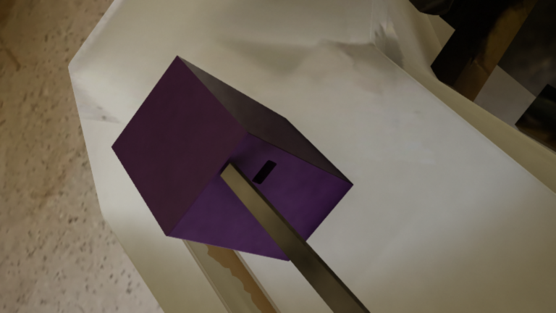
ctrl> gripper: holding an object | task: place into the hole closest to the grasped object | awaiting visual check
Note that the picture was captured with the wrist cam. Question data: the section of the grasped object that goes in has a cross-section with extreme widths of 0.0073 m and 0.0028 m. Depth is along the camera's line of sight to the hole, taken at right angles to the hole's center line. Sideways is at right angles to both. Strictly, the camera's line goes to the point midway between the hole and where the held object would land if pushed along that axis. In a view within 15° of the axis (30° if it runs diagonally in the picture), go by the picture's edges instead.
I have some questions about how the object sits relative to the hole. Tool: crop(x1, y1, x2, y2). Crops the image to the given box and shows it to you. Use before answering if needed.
crop(160, 110, 320, 270)
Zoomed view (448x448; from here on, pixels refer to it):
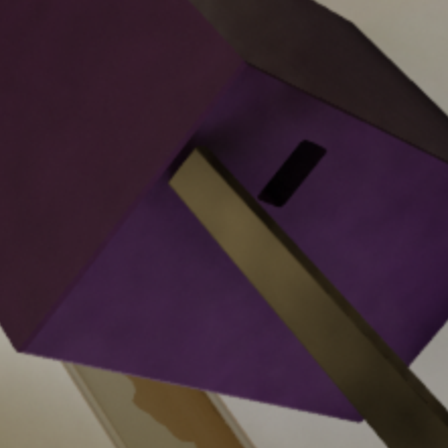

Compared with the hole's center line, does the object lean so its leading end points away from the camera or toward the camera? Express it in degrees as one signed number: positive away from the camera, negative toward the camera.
-16

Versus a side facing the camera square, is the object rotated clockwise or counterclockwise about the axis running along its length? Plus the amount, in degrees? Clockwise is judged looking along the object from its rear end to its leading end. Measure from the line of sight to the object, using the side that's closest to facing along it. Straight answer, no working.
26° counterclockwise

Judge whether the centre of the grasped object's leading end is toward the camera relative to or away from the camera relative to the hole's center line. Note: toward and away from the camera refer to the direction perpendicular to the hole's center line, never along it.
Toward

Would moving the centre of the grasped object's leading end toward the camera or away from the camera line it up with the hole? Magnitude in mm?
16 mm away

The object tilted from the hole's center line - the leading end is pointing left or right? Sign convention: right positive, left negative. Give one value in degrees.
-1

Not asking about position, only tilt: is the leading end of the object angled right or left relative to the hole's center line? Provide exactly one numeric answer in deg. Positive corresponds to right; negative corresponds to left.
-1
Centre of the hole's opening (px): (292, 174)
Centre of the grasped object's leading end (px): (187, 164)
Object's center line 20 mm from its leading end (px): (292, 286)
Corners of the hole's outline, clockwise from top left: (303, 138), (328, 149), (281, 208), (255, 198)
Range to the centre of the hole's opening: 18.9 cm
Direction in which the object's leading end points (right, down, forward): [-0.64, -0.69, 0.35]
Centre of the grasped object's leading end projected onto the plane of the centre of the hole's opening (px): (184, 160)
